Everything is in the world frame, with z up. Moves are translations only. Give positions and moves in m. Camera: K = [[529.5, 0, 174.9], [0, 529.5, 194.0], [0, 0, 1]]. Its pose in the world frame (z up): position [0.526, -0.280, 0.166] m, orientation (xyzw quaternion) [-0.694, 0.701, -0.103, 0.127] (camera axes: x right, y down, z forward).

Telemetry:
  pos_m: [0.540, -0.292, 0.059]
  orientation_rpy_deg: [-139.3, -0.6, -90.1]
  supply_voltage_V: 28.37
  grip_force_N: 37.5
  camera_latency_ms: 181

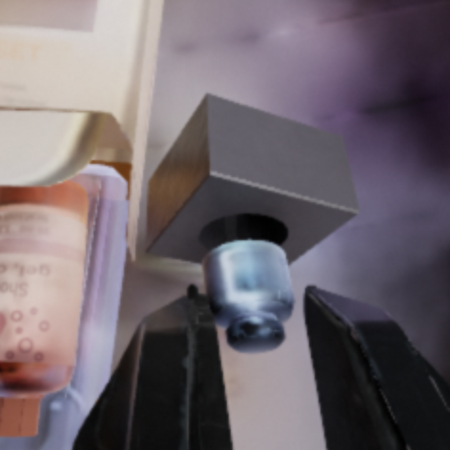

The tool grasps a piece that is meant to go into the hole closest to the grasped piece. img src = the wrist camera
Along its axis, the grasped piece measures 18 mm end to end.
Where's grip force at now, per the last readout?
37.5 N

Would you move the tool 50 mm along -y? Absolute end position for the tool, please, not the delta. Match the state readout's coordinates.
[0.540, -0.342, 0.059]

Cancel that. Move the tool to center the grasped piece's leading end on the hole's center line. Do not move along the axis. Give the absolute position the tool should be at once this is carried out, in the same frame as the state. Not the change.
[0.540, -0.292, 0.058]
